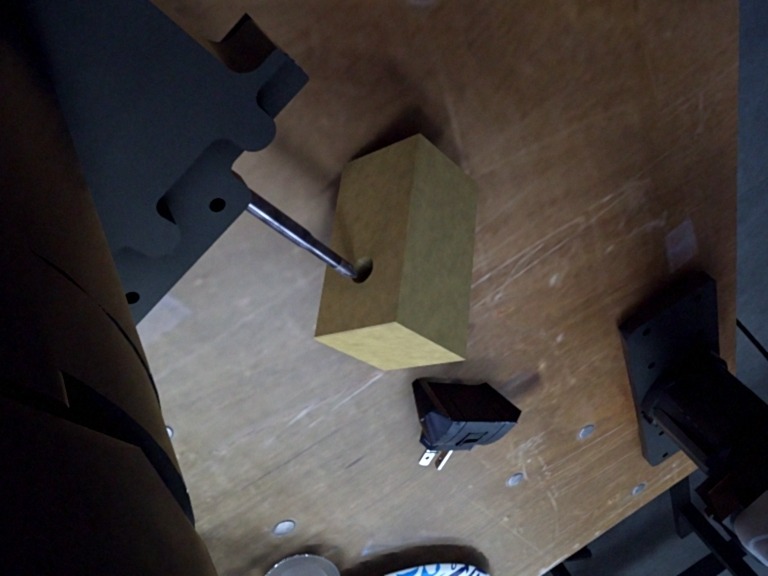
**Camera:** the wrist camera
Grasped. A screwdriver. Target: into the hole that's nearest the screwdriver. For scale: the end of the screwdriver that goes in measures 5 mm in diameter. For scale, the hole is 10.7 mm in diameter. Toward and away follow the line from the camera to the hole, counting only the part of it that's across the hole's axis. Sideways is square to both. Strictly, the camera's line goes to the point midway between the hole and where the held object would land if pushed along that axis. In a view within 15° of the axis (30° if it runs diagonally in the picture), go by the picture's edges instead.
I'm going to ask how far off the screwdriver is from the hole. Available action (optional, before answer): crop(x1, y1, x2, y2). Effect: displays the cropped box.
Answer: crop(290, 210, 390, 310)
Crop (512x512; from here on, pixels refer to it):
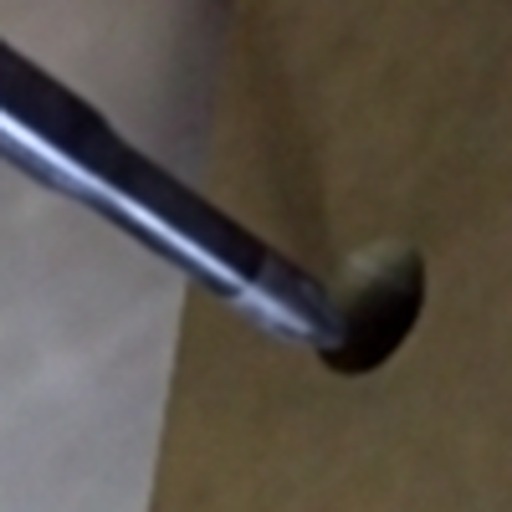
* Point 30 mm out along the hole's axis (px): [58, 124]

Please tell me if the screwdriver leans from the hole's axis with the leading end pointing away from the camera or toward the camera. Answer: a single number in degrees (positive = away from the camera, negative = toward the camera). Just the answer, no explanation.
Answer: 1

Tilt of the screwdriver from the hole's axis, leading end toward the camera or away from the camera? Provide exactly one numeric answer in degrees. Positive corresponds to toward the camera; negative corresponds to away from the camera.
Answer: -1

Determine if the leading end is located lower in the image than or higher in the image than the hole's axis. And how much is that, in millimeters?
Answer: Lower, 3 mm

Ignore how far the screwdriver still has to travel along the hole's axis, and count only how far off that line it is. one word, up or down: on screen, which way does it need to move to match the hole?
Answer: up
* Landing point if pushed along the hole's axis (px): [346, 342]
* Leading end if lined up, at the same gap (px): [361, 302]

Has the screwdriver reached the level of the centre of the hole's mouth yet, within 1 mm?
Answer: Yes
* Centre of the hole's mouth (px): [369, 306]

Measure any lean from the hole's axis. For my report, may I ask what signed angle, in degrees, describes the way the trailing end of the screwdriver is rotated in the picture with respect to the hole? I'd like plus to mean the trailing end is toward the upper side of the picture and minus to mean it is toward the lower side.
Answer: +4°

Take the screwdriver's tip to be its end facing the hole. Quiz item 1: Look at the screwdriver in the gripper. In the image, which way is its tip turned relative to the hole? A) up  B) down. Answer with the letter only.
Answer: B
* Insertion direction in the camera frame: [0.65, 0.37, 0.67]
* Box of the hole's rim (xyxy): [313, 237, 426, 376]
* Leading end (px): [338, 338]
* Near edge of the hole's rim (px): [412, 330]
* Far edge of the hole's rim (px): [328, 283]
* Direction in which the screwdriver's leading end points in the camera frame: [0.60, 0.43, 0.68]
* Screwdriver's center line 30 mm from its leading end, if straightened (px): [24, 158]
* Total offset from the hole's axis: 3 mm
